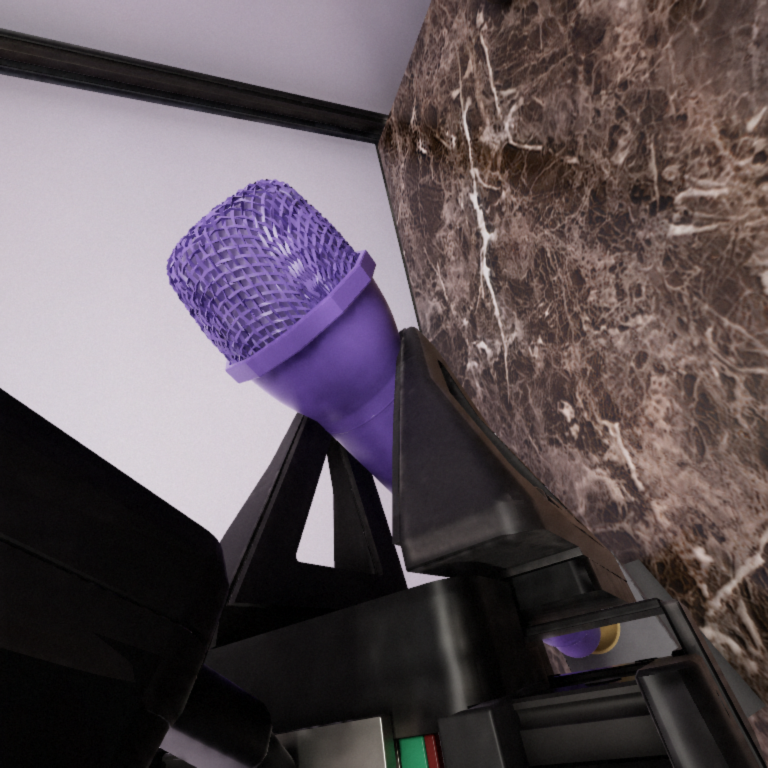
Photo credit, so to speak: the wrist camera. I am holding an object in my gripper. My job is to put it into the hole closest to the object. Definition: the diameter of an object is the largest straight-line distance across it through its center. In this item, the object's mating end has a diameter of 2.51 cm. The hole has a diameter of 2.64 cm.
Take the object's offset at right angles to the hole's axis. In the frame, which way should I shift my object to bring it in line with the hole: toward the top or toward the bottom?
top
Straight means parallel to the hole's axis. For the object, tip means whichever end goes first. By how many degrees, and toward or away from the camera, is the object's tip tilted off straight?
9 degrees, toward the camera.
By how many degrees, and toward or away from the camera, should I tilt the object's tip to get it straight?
9 degrees, away from the camera.
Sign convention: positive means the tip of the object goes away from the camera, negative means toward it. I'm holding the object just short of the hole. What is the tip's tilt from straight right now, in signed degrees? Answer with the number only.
-9
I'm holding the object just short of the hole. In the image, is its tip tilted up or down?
Down
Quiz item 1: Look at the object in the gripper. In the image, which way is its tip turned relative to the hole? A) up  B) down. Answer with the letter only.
B
